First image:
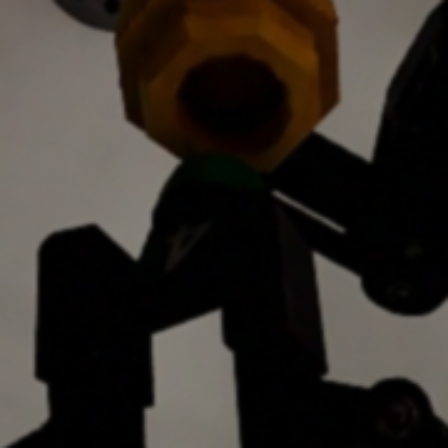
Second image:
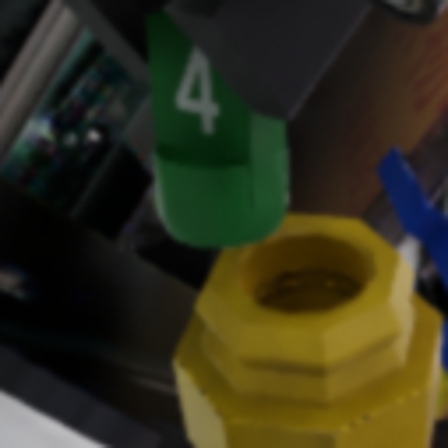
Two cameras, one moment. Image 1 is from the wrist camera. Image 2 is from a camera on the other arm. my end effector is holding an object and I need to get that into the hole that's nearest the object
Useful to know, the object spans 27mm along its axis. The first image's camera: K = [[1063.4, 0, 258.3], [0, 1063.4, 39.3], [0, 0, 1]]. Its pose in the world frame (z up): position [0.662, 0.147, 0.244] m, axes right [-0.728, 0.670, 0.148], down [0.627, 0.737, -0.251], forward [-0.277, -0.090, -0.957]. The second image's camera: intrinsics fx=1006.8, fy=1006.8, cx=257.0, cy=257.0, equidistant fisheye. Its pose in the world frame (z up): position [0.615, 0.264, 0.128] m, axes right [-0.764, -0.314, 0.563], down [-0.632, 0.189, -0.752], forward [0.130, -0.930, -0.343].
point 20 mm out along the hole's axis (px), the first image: (233, 180)
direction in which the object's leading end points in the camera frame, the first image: [0.11, -0.33, 0.94]
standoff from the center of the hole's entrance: 9.4 mm
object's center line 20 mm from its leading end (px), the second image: (215, 72)
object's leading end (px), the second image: (224, 225)
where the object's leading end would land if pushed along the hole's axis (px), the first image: (218, 162)
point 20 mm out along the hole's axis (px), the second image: (295, 138)
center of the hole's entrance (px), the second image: (304, 267)
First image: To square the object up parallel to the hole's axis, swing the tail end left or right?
right
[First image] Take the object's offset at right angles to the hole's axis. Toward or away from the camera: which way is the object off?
Away from the camera
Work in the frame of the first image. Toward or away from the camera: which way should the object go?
Toward the camera
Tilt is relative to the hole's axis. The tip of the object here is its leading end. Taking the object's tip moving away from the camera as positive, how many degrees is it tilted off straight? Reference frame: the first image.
7°
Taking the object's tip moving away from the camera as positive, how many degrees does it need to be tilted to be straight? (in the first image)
-7°
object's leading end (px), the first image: (218, 195)
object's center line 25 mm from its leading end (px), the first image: (191, 286)
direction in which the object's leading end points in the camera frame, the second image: [0.04, 0.90, 0.44]
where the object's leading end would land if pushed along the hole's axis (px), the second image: (232, 283)
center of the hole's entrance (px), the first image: (230, 108)
